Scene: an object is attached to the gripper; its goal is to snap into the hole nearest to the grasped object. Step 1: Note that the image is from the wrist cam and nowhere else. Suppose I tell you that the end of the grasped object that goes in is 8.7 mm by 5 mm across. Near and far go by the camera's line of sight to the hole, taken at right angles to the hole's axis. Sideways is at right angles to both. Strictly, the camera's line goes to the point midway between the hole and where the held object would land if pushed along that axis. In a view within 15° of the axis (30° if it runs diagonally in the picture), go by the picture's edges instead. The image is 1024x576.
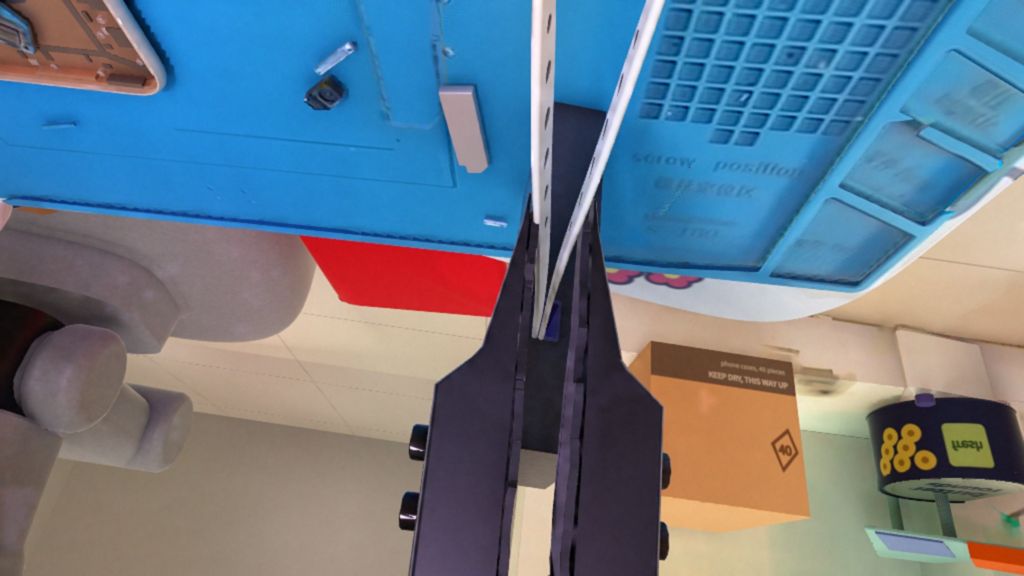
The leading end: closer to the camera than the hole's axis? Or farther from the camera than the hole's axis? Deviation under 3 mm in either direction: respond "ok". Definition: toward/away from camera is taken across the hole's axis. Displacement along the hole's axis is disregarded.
closer

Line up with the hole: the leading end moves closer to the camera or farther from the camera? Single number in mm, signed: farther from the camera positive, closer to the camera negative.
4

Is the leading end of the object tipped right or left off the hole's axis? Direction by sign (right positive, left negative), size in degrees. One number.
6

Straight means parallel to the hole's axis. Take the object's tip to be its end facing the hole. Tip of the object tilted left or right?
Right

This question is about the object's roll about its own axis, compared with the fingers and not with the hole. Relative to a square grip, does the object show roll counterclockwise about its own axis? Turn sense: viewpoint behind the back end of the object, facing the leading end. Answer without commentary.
no

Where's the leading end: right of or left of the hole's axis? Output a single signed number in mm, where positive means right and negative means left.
-1

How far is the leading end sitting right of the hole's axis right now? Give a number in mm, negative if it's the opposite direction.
-1

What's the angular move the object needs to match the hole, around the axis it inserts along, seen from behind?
7 degrees counterclockwise

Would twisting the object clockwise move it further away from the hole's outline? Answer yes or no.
Yes
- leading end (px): [540, 325]
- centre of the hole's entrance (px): [546, 319]
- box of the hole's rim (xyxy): [533, 300, 559, 337]
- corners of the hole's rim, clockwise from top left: [537, 300], [559, 304], [556, 337], [533, 334]
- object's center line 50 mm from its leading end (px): [564, 195]
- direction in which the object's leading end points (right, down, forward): [-0.04, 0.49, 0.87]
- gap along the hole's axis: 3 mm
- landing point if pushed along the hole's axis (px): [537, 330]
